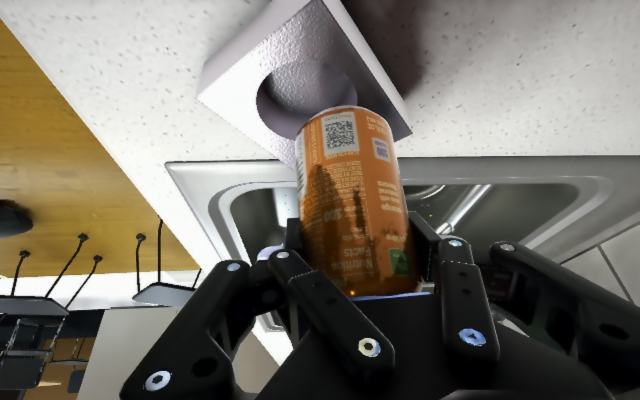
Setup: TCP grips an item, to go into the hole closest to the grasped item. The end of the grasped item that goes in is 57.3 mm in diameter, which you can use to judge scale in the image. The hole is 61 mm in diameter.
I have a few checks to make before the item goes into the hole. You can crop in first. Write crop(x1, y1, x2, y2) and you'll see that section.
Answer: crop(190, 30, 530, 370)
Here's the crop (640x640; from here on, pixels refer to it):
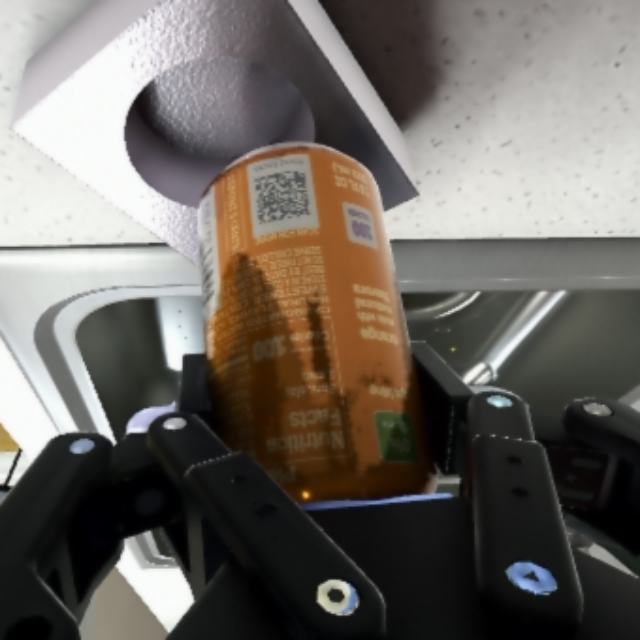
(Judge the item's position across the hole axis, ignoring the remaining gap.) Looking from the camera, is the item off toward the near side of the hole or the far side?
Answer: Far side
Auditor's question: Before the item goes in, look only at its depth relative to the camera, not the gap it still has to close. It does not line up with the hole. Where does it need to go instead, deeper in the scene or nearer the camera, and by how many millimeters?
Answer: Nearer the camera, 9 mm
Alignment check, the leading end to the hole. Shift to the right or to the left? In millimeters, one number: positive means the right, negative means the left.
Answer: -20
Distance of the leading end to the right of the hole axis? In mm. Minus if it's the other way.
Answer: 20
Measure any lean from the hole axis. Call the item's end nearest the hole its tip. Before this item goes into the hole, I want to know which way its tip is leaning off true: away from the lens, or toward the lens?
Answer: Toward the lens
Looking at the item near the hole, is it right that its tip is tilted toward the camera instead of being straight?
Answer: Yes
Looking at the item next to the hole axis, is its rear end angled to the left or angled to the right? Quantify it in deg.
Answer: 0.9° right
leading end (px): (285, 189)
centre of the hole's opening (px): (220, 144)
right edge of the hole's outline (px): (315, 135)
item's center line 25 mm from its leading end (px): (293, 257)
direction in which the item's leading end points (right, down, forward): [-0.07, -0.91, 0.40]
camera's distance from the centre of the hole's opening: 19.4 cm
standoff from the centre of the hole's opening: 13 mm
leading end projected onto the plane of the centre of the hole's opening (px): (281, 161)
